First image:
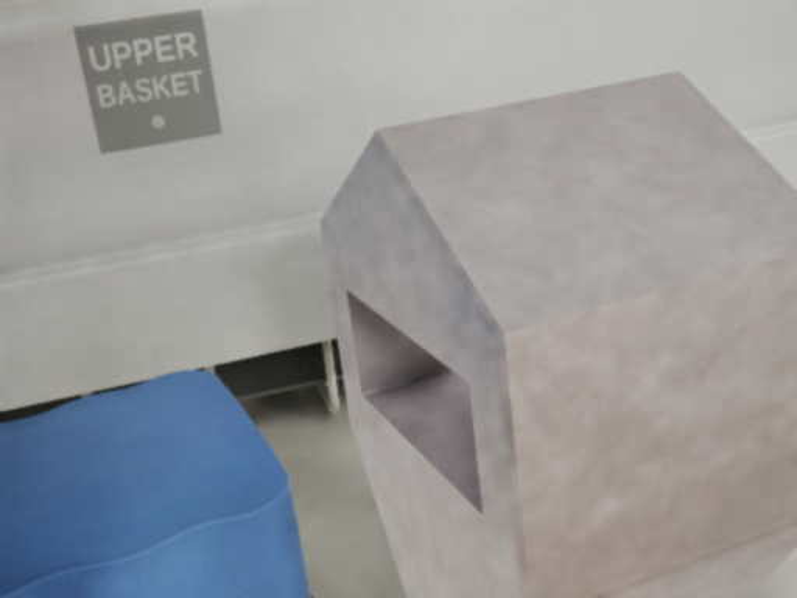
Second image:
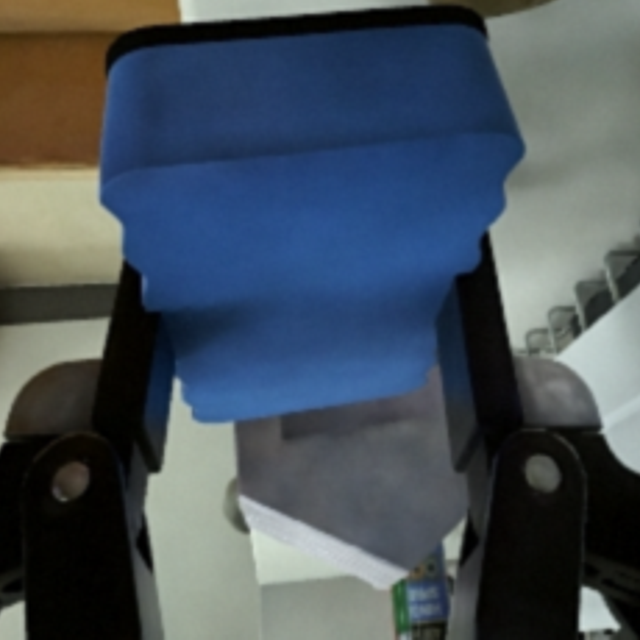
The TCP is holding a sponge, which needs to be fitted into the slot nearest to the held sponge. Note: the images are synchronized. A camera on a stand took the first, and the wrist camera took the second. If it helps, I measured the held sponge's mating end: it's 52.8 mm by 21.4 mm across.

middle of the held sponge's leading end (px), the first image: (265, 481)
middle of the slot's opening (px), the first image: (407, 390)
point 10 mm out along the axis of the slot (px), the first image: (352, 405)
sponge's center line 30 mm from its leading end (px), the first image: (53, 552)
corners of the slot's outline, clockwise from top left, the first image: (346, 289), (468, 382), (483, 515), (361, 395)
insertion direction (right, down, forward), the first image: [0.92, -0.23, 0.32]
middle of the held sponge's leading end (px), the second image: (308, 362)
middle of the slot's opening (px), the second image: (376, 381)
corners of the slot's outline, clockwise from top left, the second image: (273, 354), (461, 327), (480, 408), (282, 440)
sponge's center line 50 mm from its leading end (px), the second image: (310, 271)
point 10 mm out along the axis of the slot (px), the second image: (379, 370)
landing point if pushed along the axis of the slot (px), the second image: (306, 396)
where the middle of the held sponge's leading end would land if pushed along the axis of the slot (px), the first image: (454, 425)
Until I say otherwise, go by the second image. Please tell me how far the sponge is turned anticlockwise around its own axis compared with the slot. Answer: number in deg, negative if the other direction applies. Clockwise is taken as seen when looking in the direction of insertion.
0
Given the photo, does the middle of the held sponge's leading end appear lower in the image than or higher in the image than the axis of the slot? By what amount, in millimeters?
lower, 4.3 mm
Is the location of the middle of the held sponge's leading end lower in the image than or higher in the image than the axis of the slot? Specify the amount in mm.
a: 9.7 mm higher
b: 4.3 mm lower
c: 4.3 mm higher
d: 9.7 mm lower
b
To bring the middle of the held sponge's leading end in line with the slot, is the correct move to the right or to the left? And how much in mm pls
right, 18.8 mm
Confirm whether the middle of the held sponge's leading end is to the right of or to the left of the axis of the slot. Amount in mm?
left, 18.8 mm
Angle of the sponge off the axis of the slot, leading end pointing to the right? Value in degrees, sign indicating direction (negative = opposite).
1
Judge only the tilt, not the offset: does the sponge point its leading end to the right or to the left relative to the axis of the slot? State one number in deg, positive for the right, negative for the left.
1
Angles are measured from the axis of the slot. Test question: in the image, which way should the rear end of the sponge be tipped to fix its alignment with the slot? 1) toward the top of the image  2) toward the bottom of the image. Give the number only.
2
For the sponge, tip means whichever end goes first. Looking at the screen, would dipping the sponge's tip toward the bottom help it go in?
No
